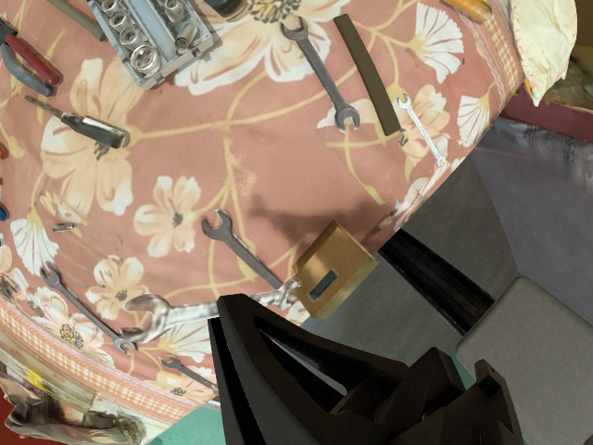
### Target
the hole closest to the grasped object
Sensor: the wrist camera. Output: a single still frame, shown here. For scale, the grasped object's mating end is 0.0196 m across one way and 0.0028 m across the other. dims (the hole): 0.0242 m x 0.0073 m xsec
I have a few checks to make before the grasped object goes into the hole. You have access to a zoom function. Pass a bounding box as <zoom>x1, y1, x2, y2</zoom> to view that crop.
<zoom>230, 210, 370, 350</zoom>
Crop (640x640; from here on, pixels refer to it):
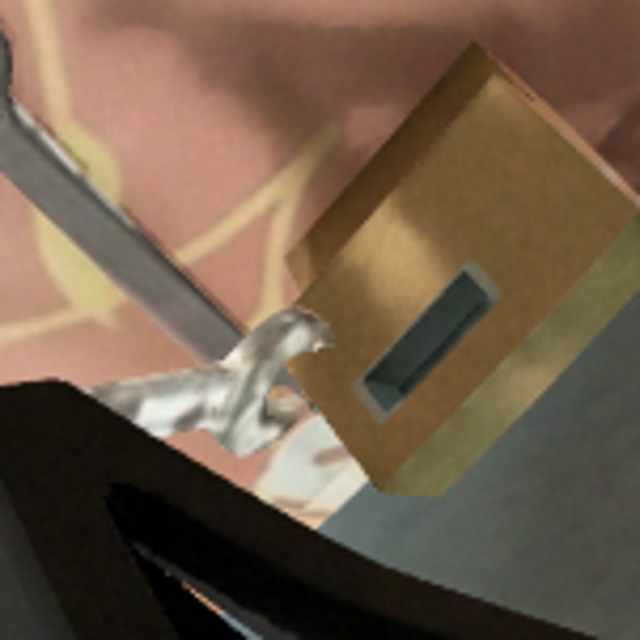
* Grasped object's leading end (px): (312,372)
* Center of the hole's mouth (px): (425,342)
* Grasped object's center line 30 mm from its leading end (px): (164,404)
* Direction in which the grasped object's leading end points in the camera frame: [0.53, 0.10, 0.84]
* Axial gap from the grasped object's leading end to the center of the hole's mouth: 31.8 mm
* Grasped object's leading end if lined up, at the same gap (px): (304,305)
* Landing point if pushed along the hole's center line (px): (433,400)

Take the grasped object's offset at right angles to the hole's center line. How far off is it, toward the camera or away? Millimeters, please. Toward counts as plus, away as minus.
+4.1 mm

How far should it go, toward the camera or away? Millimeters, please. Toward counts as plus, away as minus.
-4.1 mm

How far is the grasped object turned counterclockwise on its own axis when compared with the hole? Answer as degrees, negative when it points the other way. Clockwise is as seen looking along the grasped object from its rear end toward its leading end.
17

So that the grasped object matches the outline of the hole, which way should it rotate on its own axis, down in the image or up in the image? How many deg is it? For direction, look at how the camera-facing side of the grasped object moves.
Down, 17°

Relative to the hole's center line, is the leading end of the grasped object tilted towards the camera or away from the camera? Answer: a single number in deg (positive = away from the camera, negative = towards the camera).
6

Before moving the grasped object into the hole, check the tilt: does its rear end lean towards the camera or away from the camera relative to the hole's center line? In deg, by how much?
Towards, 6°
